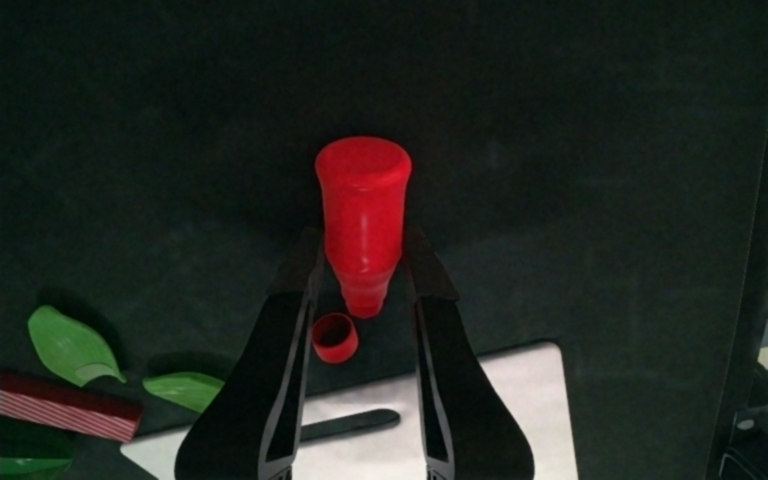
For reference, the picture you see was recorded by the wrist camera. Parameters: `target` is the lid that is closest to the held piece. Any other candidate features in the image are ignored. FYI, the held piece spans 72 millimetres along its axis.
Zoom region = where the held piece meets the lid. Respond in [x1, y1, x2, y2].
[240, 200, 450, 410]
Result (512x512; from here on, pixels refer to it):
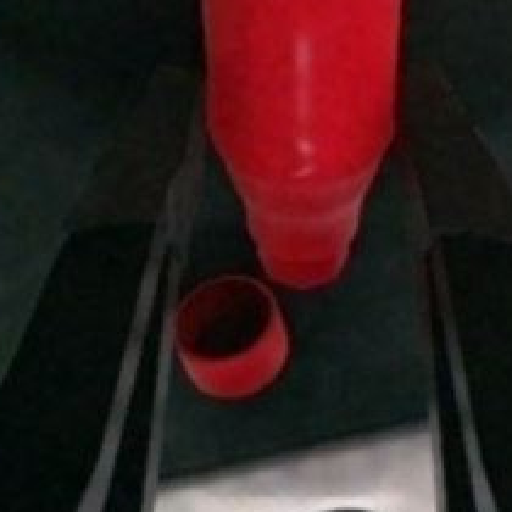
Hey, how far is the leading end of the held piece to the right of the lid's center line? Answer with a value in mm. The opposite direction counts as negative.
17.1
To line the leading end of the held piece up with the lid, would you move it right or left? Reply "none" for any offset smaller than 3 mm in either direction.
left
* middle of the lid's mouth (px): x=224, y=317
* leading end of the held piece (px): x=303, y=254
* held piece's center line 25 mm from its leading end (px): x=302, y=151
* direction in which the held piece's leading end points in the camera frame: [-0.03, 0.76, 0.65]
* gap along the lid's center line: 15.4 mm
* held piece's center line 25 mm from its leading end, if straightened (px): x=276, y=154
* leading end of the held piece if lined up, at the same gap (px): x=204, y=266
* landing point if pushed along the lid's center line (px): x=317, y=306
